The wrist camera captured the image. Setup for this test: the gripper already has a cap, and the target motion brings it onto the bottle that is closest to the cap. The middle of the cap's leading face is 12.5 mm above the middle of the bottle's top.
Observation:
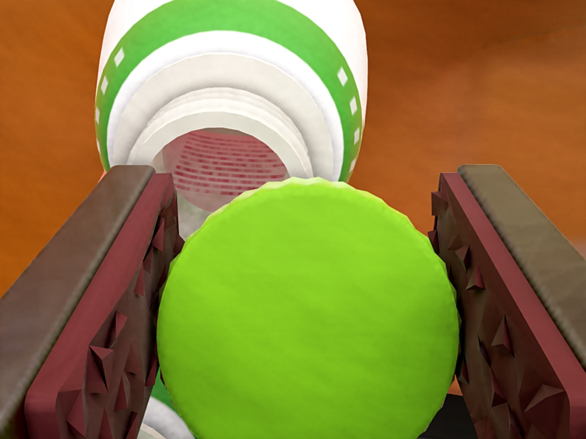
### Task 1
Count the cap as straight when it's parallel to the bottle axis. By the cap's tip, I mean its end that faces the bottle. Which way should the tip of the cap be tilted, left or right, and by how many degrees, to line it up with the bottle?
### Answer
Left, 3 degrees

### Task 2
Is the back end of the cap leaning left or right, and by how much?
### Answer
Left, 3°

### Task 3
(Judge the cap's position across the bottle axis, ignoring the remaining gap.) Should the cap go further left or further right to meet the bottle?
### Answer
left

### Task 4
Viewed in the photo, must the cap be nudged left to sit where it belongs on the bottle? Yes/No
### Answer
Yes

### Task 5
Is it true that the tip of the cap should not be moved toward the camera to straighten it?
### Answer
No

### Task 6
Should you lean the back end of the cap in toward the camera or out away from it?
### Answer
away

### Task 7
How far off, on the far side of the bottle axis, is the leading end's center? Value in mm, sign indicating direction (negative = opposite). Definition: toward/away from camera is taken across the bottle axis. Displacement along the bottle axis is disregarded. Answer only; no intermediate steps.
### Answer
8.6

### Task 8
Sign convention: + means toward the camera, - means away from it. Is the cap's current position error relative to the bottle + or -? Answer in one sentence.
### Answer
The error is -.

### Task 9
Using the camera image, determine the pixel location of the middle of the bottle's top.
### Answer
[218, 201]

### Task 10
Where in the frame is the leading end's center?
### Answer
[305, 304]

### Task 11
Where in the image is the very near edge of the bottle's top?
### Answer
[216, 110]

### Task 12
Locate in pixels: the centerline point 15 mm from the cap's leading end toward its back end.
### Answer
[307, 335]

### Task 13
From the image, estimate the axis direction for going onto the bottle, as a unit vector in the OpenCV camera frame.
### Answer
[-0.05, -0.41, 0.91]

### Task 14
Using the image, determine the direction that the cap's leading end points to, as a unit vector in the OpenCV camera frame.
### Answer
[0.01, -0.07, 1.00]

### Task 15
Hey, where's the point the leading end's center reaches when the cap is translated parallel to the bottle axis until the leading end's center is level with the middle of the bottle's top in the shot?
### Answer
[299, 257]
